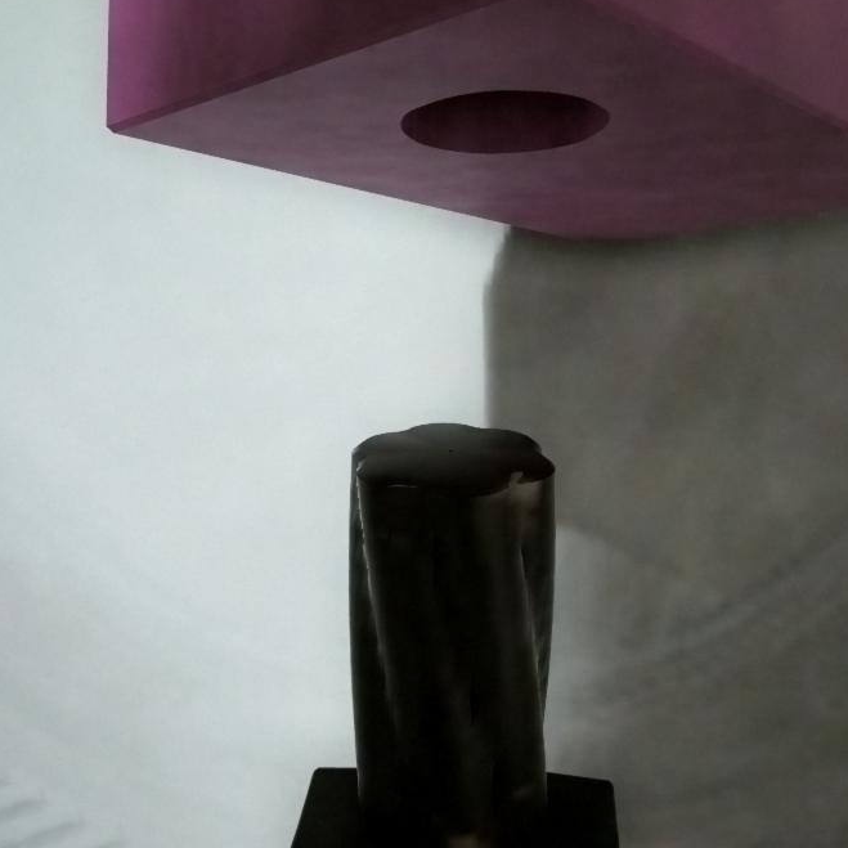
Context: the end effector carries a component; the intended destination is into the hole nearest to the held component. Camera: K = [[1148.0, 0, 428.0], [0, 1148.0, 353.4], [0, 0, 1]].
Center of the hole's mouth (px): (503, 125)
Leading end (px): (450, 451)
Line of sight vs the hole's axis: 73.9 degrees
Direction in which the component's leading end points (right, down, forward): [-0.01, -0.97, -0.22]
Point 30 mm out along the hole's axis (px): (506, 505)
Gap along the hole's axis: 25.8 mm
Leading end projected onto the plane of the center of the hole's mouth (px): (449, 101)
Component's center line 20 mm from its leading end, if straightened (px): (451, 735)

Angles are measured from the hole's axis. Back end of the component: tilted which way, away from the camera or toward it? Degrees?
Away from the camera, 17.8°

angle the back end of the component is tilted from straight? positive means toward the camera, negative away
-17.8°

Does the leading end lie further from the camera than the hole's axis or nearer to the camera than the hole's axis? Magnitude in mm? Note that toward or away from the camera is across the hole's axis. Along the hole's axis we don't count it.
6.4 mm nearer

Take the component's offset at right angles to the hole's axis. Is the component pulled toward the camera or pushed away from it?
pulled

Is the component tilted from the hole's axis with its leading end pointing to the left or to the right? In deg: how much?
0.1 degrees right
